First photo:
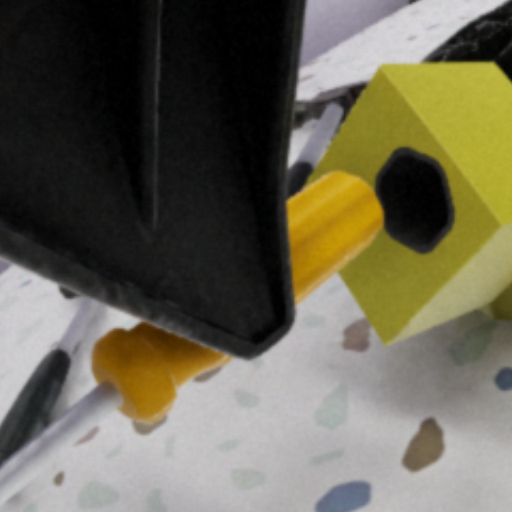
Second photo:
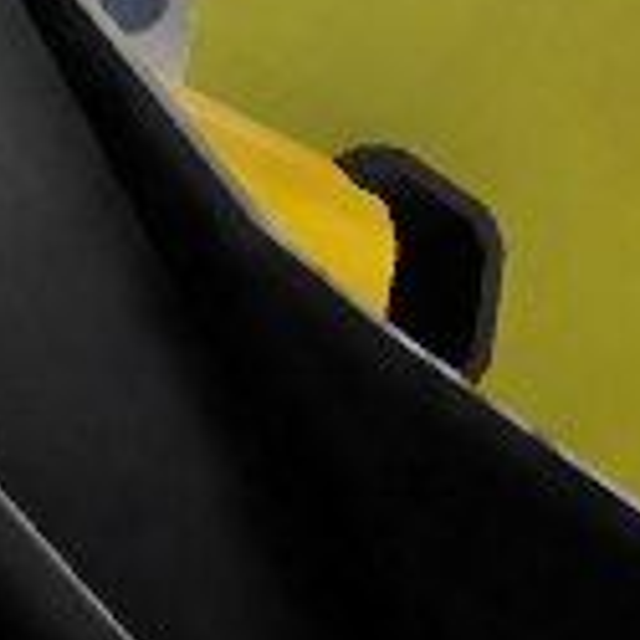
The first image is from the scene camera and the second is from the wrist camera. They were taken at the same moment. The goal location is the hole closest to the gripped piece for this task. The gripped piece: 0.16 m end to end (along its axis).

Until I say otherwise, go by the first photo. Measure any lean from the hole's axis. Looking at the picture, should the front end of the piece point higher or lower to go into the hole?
lower
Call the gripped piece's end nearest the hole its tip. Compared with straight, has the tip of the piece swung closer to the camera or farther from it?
farther
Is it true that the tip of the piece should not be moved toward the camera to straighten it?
No
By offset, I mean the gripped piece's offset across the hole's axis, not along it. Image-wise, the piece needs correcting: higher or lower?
Lower
